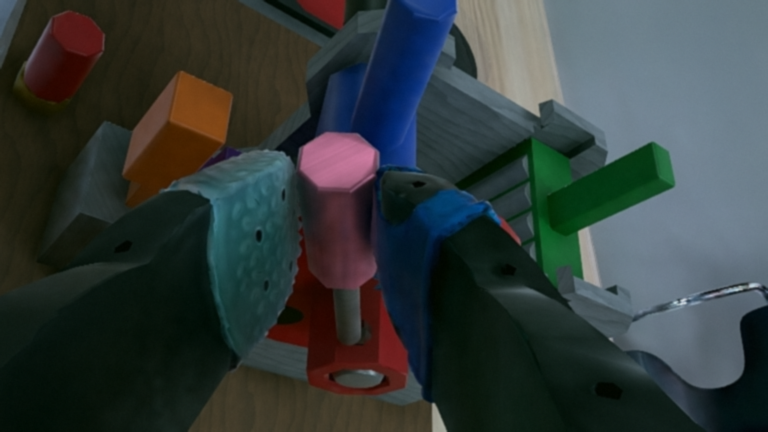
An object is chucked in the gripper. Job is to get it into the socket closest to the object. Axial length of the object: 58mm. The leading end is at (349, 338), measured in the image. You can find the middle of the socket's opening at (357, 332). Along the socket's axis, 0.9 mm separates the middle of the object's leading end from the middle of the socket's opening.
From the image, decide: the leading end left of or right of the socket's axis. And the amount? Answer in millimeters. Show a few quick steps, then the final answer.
Leading end at (349, 338), socket at (357, 332)
Gap along the axis ≈ 0.9 mm
Pushed straight in, it lands at (349, 340)
Its miss has a component of 8.7 px left
Scale that way ≈ 4.71 px/mm
Offset = 8.7 / 4.71 = 1.8 mm
Answer: 1.8 mm left
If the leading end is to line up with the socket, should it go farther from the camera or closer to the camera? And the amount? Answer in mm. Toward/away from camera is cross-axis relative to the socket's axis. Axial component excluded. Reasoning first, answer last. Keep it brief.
Leading end at (349, 338), socket at (357, 332)
Gap along the axis ≈ 0.9 mm
Pushed straight in, it lands at (349, 340)
Its miss has a component of 8.0 px closer to the camera
Scale that way ≈ 4.45 px/mm
Offset = 8.0 / 4.45 = 1.8 mm
Answer: 1.8 mm farther
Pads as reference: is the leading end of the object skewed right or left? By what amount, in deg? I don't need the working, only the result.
1 degree right
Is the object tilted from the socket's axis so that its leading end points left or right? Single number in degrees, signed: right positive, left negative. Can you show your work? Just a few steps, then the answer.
Leading end at (349, 338)
50 mm back along its center line: (339, 192)
If it were straight, that would be at (344, 219)
The difference has a component of 3.9 px left
At about 6.51 px/mm, that's 3.9 / 6.51 = 0.6 mm
Its tail end leans asin(0.6 / 50) = 1° that way, so its leading end points right
Answer: 1
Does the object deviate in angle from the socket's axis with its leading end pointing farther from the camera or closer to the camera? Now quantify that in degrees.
6 degrees closer
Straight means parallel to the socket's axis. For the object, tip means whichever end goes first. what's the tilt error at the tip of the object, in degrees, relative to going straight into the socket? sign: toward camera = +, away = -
+6°
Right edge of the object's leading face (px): (360, 338)
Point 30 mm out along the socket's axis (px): (357, 269)
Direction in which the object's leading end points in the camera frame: [-0.01, 0.59, 0.81]
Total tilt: 6 degrees
